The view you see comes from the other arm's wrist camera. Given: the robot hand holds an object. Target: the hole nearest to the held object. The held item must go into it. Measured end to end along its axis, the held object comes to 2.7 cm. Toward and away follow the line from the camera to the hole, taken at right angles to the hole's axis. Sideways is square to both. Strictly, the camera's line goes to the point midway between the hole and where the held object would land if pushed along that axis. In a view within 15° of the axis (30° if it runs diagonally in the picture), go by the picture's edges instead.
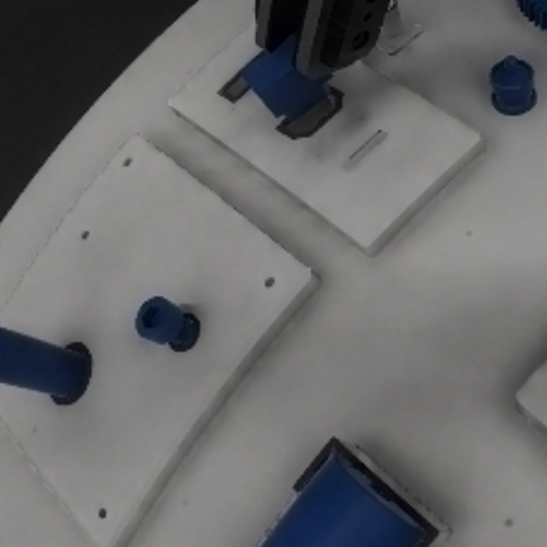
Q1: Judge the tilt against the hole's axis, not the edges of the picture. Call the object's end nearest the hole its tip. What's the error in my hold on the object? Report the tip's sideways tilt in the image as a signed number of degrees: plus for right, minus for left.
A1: 3°
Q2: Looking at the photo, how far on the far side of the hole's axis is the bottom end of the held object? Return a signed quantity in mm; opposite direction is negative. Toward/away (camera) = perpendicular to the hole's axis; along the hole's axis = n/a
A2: 0.4
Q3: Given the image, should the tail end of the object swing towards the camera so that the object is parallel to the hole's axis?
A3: no
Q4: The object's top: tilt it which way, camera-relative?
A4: Away from the camera.
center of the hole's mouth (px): (312, 113)
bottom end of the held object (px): (306, 101)
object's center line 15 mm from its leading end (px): (291, 79)
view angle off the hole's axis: 42°
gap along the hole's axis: 6.6 mm
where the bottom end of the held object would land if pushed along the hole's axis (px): (312, 112)
